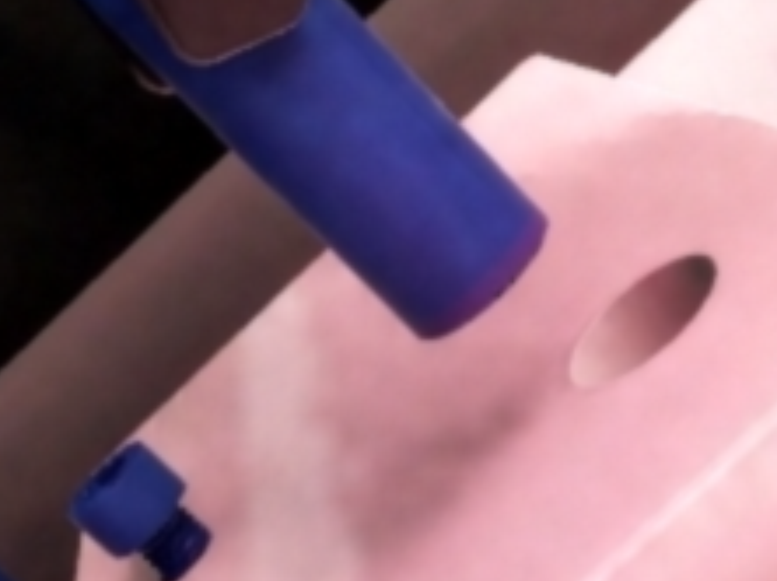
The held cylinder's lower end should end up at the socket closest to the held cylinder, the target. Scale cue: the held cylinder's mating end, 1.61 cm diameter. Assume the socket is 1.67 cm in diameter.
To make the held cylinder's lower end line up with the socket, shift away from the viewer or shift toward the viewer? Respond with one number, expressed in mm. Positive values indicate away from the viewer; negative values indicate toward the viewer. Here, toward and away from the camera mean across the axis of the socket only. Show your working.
Leading end at (485, 280), socket at (640, 318)
Gap along the axis ≈ 14.0 mm
Pushed straight in, it lands at (584, 385)
Its miss has a component of 12.0 px toward the viewer
Scale that way ≈ 4.12 px/mm
Offset = 12.0 / 4.12 = 2.9 mm
Answer: 2.9
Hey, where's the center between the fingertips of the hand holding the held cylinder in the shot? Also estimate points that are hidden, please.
(240, 56)
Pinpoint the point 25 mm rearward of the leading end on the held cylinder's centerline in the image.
(292, 81)
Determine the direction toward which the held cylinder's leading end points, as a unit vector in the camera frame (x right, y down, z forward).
[0.70, 0.69, 0.20]
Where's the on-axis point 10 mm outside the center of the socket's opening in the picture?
(572, 244)
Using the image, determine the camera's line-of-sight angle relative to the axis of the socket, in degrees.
68 degrees
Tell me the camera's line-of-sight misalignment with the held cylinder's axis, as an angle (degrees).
75 degrees
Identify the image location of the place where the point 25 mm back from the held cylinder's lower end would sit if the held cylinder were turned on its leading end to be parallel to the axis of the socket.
(295, 80)
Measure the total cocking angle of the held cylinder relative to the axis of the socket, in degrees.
2 degrees
